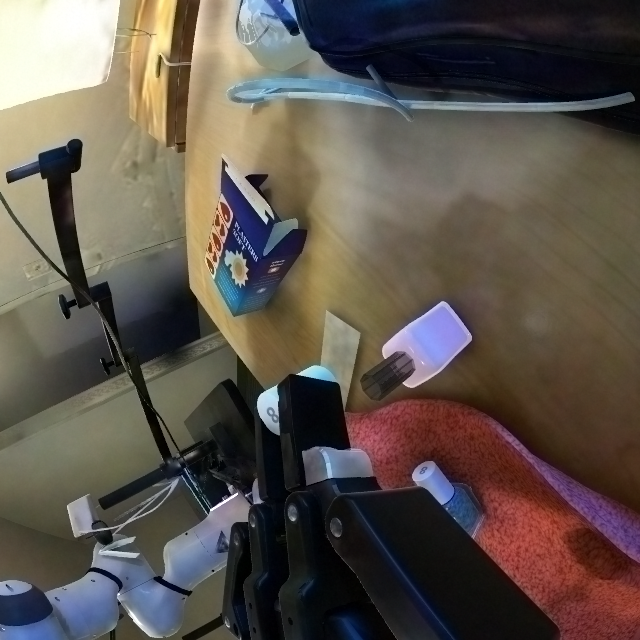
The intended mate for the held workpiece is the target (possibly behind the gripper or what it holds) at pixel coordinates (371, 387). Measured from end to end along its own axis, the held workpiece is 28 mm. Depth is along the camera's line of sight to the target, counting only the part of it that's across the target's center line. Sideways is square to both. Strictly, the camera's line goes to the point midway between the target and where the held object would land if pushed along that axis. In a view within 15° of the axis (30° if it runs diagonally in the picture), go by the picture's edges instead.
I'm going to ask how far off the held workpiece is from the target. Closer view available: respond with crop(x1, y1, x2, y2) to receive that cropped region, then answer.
crop(240, 270, 430, 460)
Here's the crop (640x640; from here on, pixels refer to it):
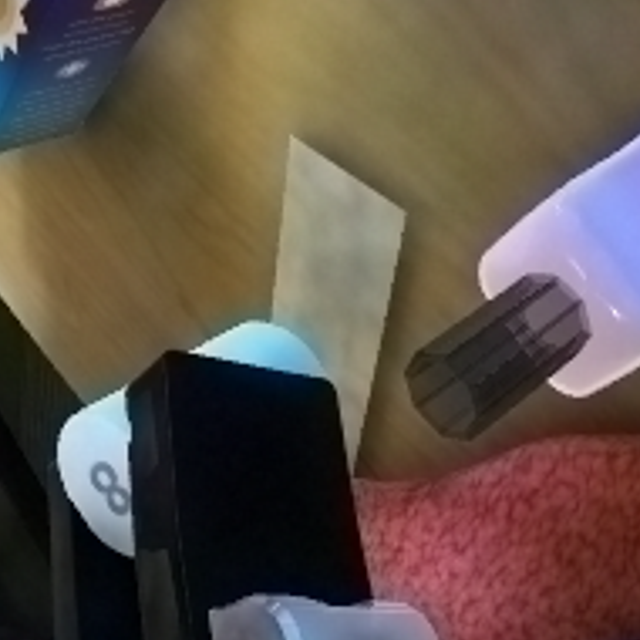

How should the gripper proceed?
Swing the held workpiece's back end 15° further from the camera, pivoting on its leading end. Shift the held workpiece 13 mm toward the bottom of the picture and 2 mm nearer to the camera. Then slide it straight on.

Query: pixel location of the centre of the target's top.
(443, 397)

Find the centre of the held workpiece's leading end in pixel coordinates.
(273, 390)

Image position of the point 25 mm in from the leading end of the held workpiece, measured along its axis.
(127, 479)

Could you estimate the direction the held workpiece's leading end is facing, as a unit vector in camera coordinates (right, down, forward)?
[0.61, -0.23, 0.76]

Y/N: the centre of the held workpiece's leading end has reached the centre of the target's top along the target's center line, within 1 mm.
no

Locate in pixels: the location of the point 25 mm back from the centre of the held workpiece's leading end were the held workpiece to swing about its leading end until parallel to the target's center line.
(104, 494)

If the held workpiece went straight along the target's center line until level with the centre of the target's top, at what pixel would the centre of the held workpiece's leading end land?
(378, 322)
